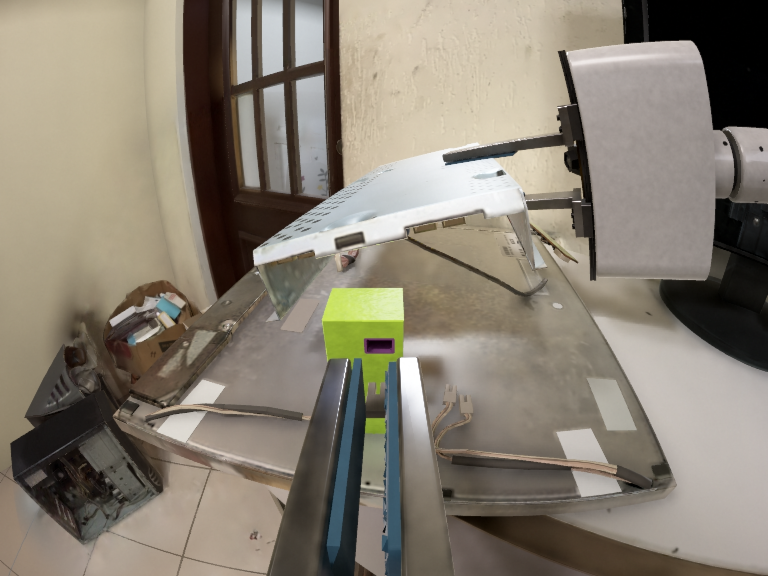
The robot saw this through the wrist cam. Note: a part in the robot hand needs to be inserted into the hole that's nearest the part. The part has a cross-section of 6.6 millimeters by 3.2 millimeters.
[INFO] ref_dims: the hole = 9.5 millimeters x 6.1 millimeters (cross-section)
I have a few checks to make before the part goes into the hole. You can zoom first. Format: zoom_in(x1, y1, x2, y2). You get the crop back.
zoom_in(340, 310, 460, 430)
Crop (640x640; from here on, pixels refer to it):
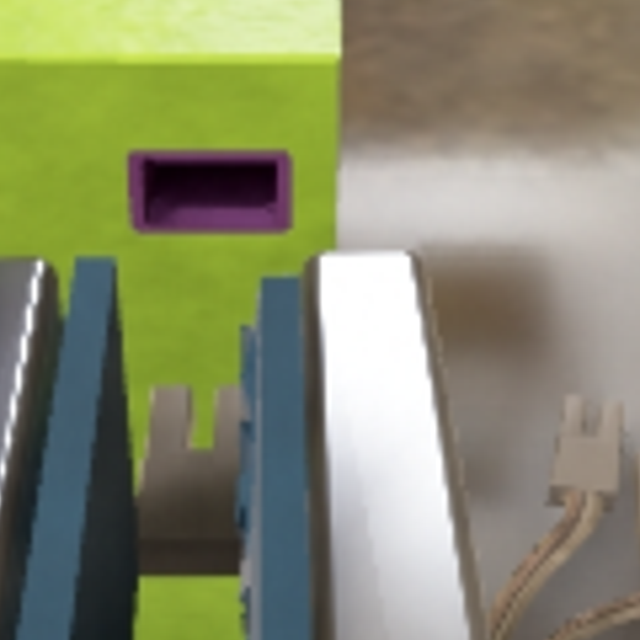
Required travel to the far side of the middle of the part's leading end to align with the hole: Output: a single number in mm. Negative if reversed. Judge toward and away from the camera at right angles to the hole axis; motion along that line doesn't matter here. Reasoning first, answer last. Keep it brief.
Leading end at (205, 403), hole at (210, 192)
Gap along the axis ≈ 23.6 mm
Pushed straight in, it lands at (219, 168)
Its miss has a component of 24.8 px to the near side
Scale that way ≈ 11.29 px/mm
Offset = 24.8 / 11.29 = 2.2 mm
So: 2.2
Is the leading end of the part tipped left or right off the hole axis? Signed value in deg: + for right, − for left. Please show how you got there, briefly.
Leading end at (205, 403)
10 mm back along its center line: (197, 521)
If it were straight, that would be at (198, 526)
The difference has a component of 2.2 px left
At about 18.1 px/mm, that's 2.2 / 18.1 = 0.1 mm
Its back end leans asin(0.1 / 10) = 1° that way, so its leading end points right
So: 1
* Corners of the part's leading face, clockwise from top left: (152, 383), (257, 383), (258, 422), (155, 423)
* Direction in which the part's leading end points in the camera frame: [0.04, -0.43, 0.90]
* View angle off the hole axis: 38°
